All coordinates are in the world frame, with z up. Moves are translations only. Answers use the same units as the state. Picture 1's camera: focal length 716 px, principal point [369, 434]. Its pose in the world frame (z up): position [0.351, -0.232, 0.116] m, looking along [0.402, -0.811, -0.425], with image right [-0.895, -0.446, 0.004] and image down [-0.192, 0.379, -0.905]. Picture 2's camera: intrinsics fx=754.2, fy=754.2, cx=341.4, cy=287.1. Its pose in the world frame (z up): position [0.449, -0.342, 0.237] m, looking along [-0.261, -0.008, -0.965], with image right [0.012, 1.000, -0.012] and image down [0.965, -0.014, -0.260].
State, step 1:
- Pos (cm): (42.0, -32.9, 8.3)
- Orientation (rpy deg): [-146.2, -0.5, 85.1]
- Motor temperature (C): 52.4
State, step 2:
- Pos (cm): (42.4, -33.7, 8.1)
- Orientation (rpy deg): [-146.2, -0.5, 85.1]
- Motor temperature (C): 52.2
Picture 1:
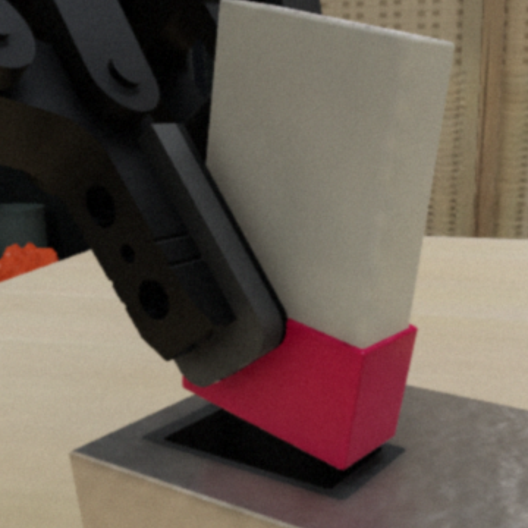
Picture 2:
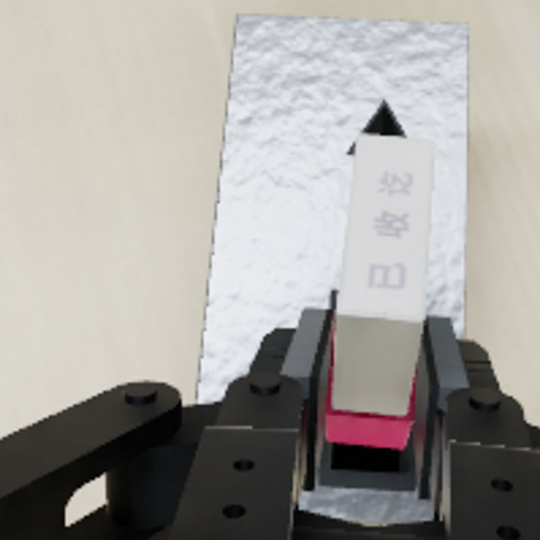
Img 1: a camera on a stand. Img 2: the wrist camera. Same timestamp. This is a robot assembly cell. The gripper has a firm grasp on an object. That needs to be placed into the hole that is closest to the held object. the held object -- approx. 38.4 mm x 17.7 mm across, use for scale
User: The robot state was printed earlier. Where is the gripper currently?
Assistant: (42.4, -33.7, 8.1)
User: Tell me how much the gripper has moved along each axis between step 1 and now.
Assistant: (0.4, -0.8, -0.2)
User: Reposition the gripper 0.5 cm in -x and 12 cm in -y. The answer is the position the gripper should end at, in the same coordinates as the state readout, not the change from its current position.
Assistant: (41.9, -45.7, 8.1)
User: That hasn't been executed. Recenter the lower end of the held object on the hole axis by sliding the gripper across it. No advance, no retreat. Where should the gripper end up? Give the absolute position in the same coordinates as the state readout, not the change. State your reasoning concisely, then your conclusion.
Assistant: Now at (42.4, -33.7, 8.1)
Move by (0.4, 0.0, 0.0)
x: 42.4 + 0.4 = 42.8
y: -33.7 + 0.0 = -33.7
z: 8.1 + 0.0 = 8.1
So: (42.8, -33.7, 8.1)
